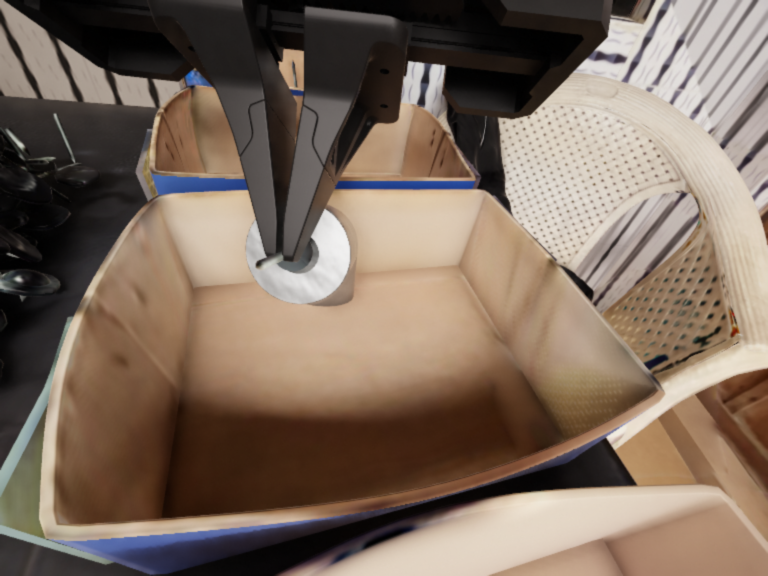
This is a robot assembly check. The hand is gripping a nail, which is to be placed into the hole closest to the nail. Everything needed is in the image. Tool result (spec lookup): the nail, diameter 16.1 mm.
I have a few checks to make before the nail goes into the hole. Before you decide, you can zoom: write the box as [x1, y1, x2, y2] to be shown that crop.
[220, 200, 320, 300]
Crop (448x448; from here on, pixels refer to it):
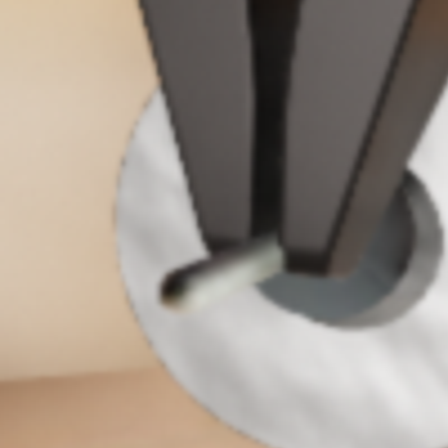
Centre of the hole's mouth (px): (350, 239)
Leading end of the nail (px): (328, 229)
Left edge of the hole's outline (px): (255, 239)
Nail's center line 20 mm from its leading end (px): (263, 258)
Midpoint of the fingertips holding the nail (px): (294, 272)
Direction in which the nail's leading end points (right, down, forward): [-0.01, -0.22, 0.98]
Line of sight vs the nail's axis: 16 degrees
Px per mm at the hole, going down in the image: 10.8
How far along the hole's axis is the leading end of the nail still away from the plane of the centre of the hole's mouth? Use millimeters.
Can't tell exactly when looking along the axis: roughly 0 to 15 mm. A look from the side would settle it.
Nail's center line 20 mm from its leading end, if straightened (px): (263, 255)
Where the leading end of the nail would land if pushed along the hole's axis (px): (335, 226)
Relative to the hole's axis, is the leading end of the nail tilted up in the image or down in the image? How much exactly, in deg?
1 degree up
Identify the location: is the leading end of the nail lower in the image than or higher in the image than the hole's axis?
Higher
